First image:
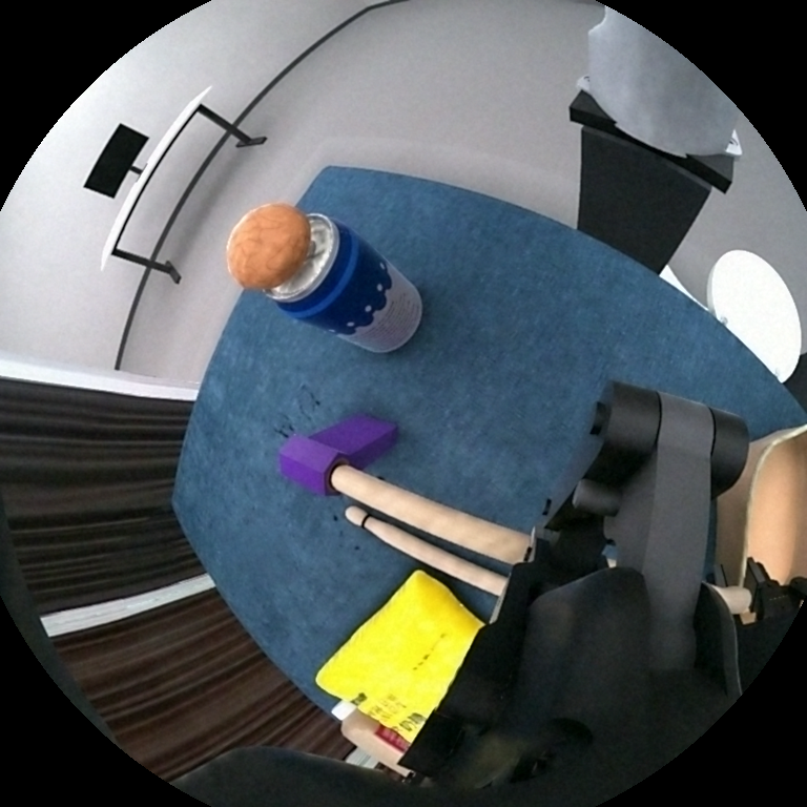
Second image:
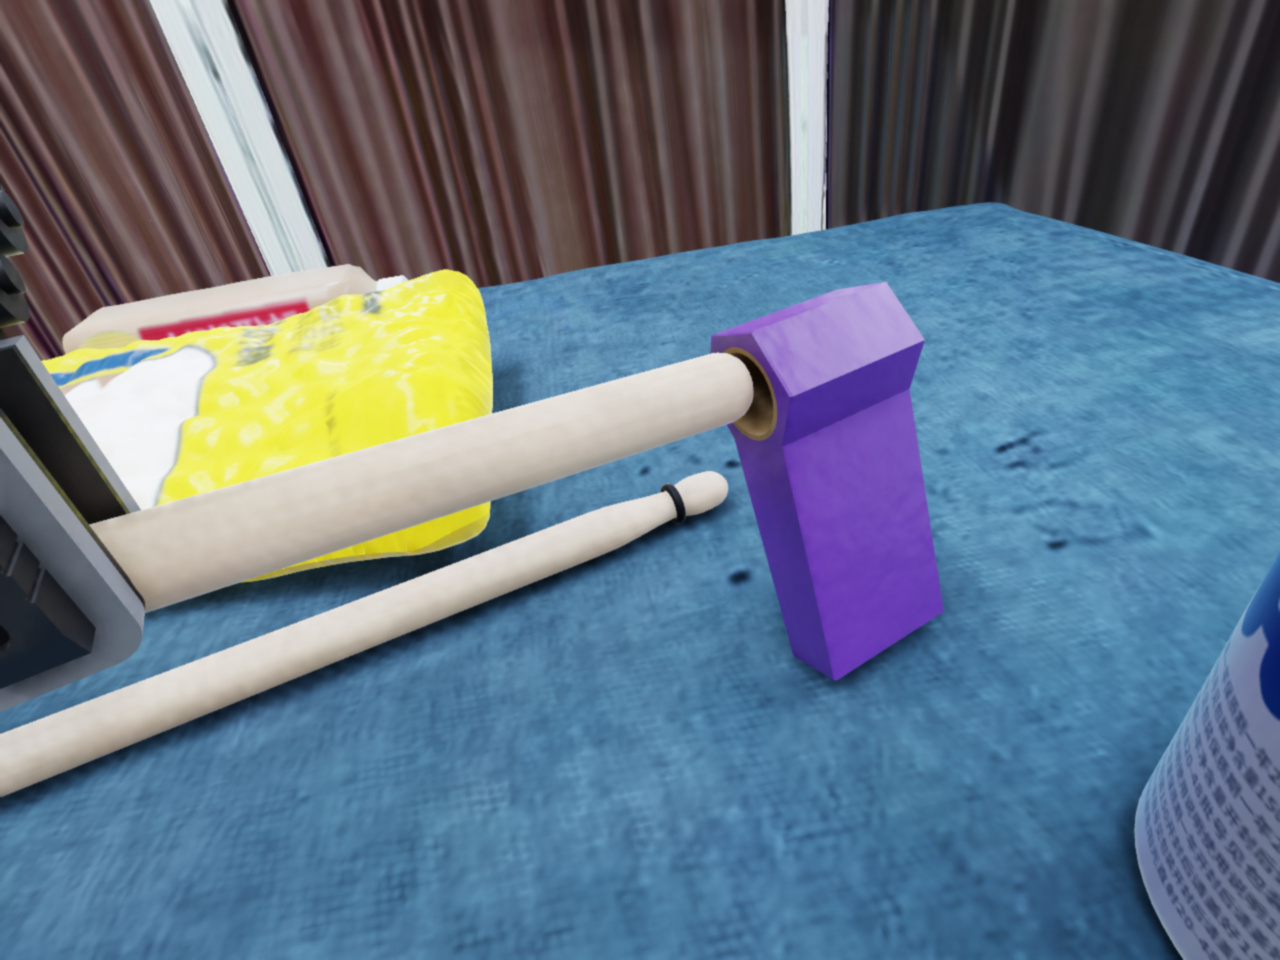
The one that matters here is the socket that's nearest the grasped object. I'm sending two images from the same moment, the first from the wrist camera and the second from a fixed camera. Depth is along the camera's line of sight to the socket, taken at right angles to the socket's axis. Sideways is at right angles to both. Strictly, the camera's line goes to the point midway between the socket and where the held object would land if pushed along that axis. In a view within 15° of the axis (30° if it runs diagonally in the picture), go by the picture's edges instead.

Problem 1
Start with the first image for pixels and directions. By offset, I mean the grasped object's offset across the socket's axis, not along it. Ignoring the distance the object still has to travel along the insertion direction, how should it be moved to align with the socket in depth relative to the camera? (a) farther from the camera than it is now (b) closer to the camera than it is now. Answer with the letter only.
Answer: a
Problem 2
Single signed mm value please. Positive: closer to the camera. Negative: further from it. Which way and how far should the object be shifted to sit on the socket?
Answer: -4.1
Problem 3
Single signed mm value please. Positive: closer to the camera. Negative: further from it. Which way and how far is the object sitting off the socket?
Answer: 4.1
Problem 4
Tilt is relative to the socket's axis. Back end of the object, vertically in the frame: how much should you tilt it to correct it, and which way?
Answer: 2.1°, up
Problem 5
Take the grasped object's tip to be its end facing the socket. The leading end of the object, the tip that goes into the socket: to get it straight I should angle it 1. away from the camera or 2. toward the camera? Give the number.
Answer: 2
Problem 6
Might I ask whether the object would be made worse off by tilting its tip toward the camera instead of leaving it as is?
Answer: No
